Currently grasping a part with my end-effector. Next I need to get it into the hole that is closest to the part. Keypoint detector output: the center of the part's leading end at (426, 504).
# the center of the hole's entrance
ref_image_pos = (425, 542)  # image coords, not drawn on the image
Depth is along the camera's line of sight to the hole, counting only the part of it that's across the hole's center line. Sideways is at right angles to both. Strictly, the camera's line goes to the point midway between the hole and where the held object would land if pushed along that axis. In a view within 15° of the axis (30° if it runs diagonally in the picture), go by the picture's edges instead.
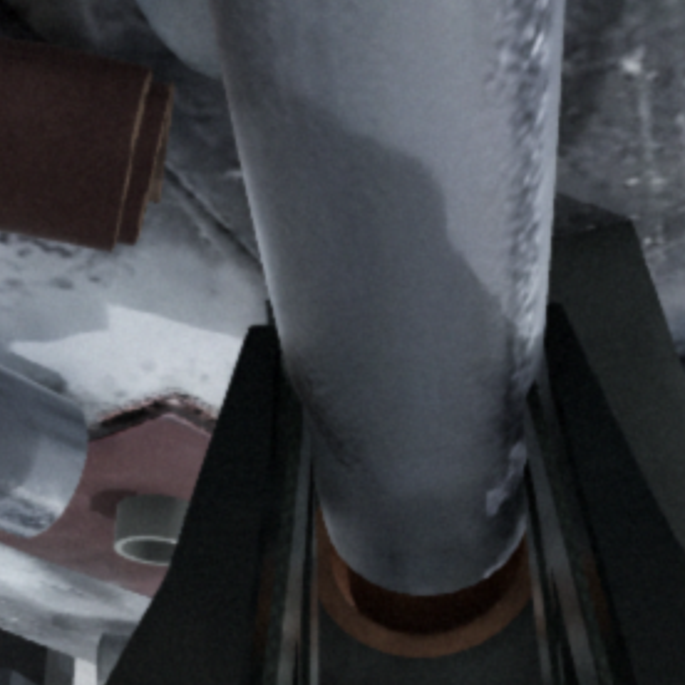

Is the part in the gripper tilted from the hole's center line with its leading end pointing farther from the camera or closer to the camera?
closer
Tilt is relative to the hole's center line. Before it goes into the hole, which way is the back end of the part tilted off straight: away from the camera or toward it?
The back end is tilted 2° away from the camera.
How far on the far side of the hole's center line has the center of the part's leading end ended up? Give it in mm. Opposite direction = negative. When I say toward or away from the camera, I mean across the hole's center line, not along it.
-1
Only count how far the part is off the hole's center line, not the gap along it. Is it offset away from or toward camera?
Toward
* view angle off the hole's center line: 22°
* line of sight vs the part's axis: 28°
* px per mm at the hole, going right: 6.9
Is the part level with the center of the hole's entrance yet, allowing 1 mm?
no
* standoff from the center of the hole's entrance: 15 mm
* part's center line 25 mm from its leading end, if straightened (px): (388, 423)
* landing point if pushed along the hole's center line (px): (444, 542)
